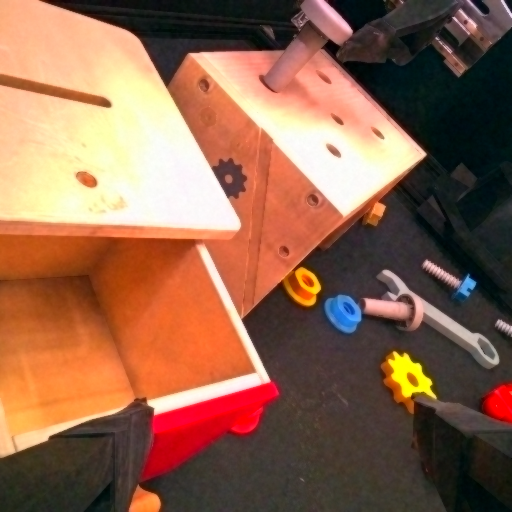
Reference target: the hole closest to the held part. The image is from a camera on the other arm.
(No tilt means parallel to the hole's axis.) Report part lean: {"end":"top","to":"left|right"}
{"end":"top","to":"right"}
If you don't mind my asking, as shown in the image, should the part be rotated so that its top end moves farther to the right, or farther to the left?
Its top end should move 3° farther to the left.
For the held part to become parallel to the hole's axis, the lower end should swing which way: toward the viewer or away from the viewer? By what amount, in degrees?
Away, 5 degrees
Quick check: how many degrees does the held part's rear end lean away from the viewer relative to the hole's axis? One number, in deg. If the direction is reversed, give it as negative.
5
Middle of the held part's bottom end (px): (271, 85)
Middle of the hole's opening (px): (269, 83)
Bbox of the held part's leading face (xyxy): [263, 77, 279, 93]
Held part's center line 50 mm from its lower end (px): (326, 20)
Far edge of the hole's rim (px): (271, 80)
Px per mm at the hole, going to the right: 1.6
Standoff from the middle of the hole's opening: 1.1 mm
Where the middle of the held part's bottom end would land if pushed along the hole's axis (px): (270, 86)
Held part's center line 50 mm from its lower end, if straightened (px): (322, 19)
